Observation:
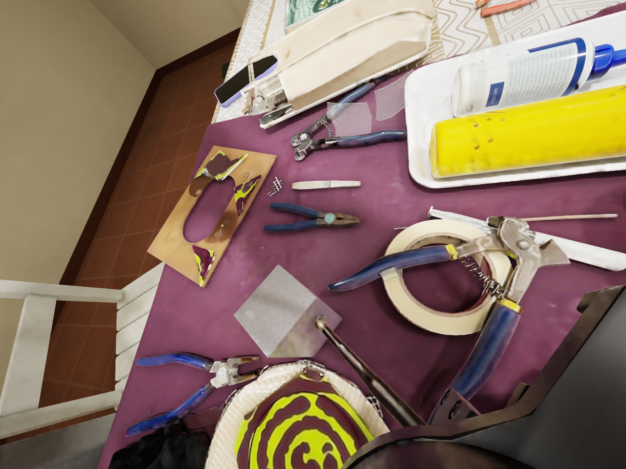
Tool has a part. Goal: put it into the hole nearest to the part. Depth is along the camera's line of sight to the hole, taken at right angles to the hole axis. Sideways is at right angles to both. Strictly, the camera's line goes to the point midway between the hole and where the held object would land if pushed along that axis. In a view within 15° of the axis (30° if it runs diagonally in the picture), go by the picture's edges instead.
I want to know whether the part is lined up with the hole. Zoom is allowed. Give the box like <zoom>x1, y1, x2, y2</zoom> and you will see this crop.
<zoom>280, 280, 380, 380</zoom>
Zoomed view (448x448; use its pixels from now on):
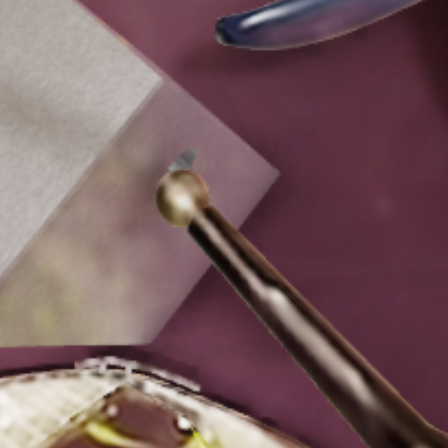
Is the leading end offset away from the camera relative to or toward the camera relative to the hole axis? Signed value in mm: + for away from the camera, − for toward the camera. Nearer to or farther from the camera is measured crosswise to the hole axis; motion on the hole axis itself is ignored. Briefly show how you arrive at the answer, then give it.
Leading end at [165, 179], hole at [176, 172]
Gap along the axis ≈ 2.3 mm
Pushed straight in, it lands at [156, 171]
Its miss has a component of 16.3 px toward the camera
Scale that way ≈ 1.62 px/mm
Offset = 16.3 / 1.62 = 10.1 mm
Answer: -10.1
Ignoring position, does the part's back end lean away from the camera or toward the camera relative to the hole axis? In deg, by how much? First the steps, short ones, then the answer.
If it were straight, the part would be seen about 74° from end-on
It's seen about 61° from end-on
Its back end leans 74 - 61 = 13° toward the camera, so its leading end points away from the camera
Answer: Toward, 13°
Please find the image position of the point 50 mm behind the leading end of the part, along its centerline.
[382, 410]
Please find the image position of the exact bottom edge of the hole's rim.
[156, 196]
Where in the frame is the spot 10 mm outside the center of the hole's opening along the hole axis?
[216, 209]
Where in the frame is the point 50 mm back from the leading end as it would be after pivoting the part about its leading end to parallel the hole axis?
[402, 402]
